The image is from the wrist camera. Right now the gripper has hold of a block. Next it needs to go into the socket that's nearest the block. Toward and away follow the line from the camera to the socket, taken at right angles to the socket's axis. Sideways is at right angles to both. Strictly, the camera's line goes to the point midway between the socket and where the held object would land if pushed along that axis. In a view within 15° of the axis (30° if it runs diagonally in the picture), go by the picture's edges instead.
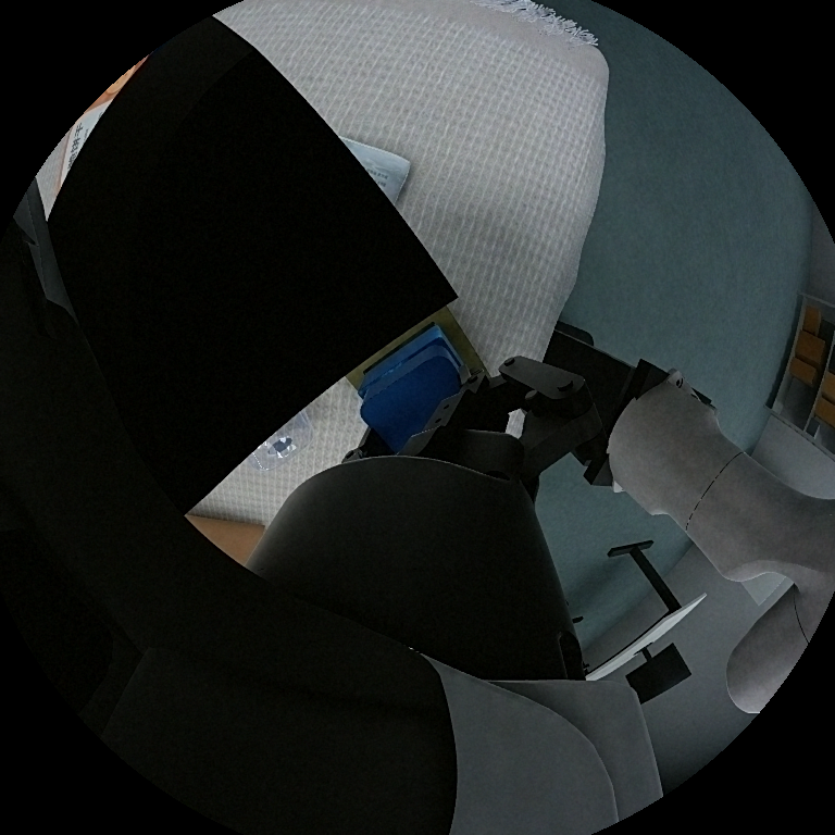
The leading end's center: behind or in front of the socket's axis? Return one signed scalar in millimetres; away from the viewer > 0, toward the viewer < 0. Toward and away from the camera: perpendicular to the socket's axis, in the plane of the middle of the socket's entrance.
0.0

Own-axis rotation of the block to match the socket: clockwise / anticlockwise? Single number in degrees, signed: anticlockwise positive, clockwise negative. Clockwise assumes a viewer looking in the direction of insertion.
-1

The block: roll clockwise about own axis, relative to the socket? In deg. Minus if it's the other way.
-1

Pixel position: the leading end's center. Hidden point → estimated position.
(425, 383)

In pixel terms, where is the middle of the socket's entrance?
(421, 378)

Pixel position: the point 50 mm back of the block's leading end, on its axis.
(427, 414)

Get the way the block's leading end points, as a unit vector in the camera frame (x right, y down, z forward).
[0.00, -0.47, 0.88]

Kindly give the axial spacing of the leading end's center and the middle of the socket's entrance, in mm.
11.0 mm

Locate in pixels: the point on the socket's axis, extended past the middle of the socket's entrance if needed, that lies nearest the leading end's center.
(423, 384)

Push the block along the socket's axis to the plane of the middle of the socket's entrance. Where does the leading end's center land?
(422, 378)

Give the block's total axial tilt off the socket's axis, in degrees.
8°

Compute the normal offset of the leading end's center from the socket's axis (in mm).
1.0 mm
